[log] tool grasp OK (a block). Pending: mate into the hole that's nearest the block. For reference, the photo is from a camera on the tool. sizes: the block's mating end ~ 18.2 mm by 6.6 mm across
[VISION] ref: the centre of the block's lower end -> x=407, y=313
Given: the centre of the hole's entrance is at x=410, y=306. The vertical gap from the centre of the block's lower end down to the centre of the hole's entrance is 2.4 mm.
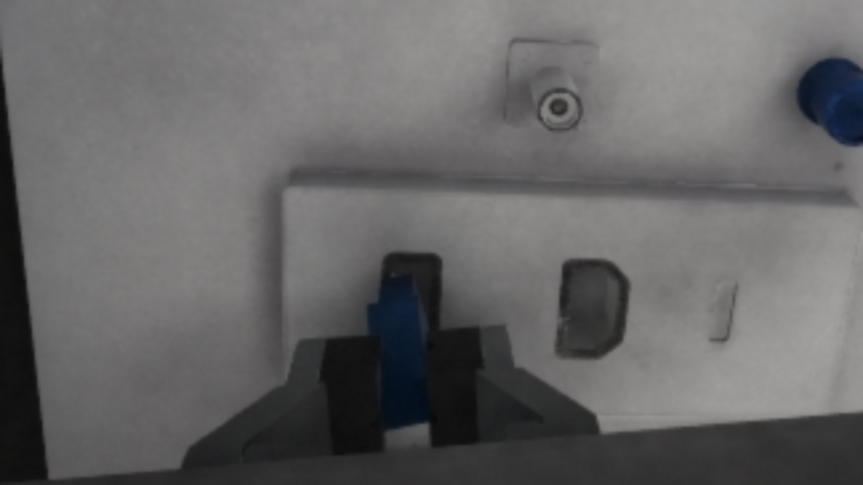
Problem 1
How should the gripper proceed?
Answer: Tilt the block's back end 5° toward the camera, pivoting on its leading end. Turn it 15° clockwise, as seen from its back end. Then guide it straight in.
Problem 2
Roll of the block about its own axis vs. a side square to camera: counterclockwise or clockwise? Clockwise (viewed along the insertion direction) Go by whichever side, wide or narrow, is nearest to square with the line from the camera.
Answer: counterclockwise
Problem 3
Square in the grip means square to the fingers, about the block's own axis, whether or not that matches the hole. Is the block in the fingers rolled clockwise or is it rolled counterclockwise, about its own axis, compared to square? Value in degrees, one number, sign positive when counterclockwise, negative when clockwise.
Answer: +10
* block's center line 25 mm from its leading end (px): x=405, y=397
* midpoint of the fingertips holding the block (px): x=407, y=362
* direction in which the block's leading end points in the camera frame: [-0.13, -0.42, 0.90]
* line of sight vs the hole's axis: 30°
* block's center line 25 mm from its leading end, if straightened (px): x=401, y=386
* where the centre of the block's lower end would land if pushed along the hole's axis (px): x=408, y=307
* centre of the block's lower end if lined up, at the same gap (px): x=410, y=312
